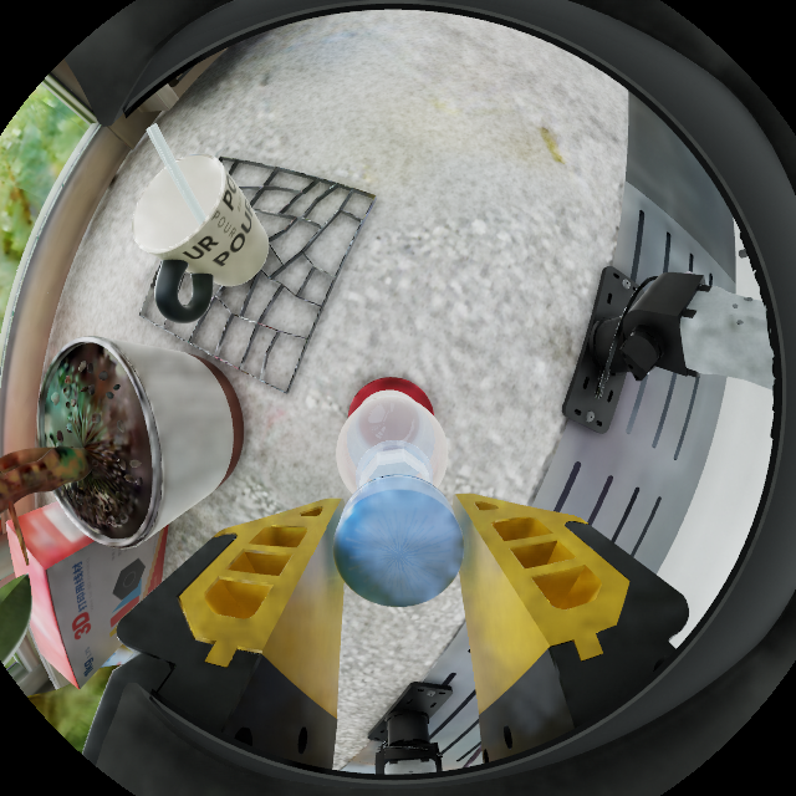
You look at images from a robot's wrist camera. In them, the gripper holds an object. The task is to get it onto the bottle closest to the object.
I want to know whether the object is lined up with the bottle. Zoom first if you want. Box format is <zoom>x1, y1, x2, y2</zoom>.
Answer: <zoom>280, 410, 490, 620</zoom>
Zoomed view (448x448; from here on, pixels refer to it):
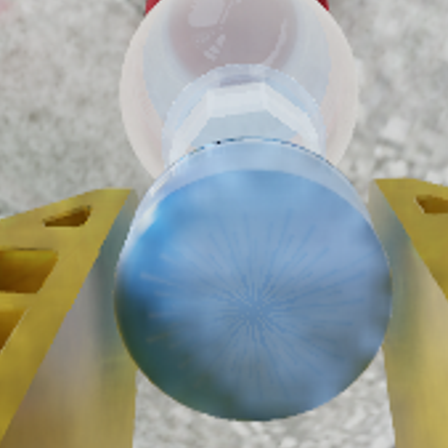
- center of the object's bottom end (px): (251, 253)
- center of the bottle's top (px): (247, 177)
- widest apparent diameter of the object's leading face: 241 px
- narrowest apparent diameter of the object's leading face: 222 px
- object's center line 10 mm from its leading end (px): (252, 280)
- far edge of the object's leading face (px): (261, 358)
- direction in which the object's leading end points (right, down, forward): [-0.01, 0.06, 1.00]
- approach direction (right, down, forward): [-0.04, -0.05, 1.00]
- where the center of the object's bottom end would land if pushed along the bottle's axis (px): (246, 188)
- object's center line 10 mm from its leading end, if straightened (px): (255, 288)
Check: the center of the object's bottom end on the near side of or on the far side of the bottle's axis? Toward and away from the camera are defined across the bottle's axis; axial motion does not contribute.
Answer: far side
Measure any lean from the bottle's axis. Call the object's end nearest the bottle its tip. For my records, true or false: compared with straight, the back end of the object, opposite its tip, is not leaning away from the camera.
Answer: True
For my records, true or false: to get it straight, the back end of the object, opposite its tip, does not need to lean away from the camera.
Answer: False
